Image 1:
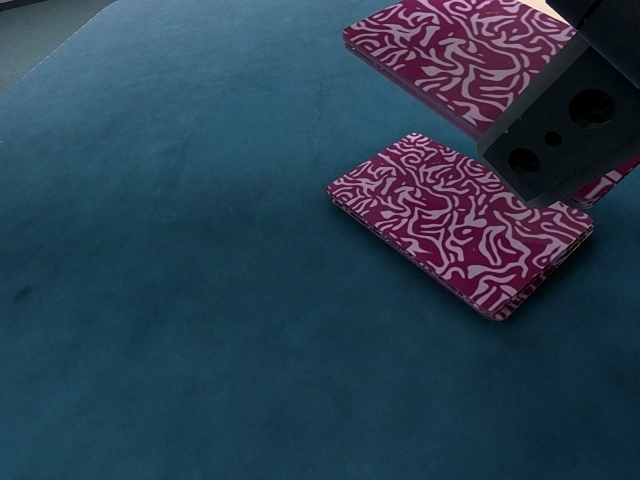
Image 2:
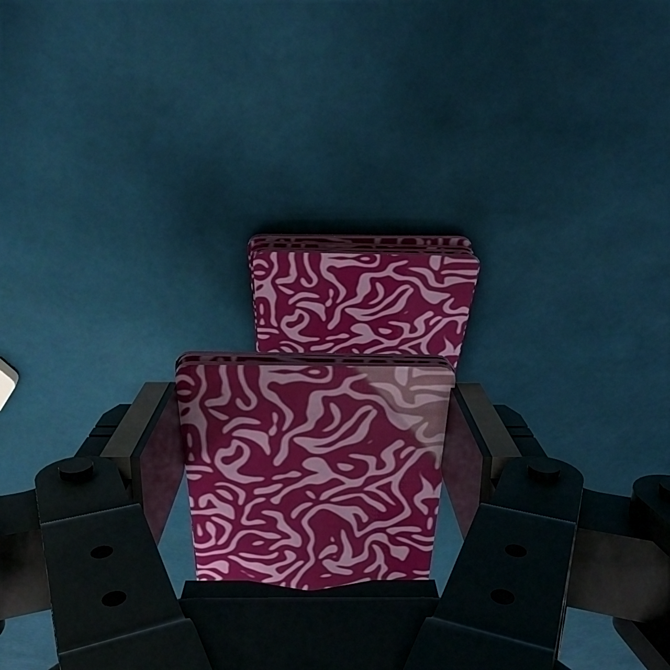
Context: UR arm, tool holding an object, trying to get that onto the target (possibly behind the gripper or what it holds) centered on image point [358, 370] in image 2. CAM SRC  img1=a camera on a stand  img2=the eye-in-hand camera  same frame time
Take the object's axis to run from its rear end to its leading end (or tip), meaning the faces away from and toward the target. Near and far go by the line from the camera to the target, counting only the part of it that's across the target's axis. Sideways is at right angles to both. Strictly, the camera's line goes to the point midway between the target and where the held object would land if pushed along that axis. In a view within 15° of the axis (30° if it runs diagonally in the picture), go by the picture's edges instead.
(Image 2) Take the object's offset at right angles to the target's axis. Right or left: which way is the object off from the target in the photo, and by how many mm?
Left, 13 mm
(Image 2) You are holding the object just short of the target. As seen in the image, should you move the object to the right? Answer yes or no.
Yes
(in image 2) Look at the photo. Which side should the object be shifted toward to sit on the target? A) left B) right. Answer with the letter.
B
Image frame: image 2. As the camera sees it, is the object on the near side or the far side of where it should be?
the near side
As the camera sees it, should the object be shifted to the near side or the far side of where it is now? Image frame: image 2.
the far side
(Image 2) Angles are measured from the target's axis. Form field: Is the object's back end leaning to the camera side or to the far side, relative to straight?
The back end leans 13° to the camera side.
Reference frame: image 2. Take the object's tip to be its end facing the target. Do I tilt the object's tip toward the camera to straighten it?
Yes.
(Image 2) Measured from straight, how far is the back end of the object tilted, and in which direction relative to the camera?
13°, toward the camera
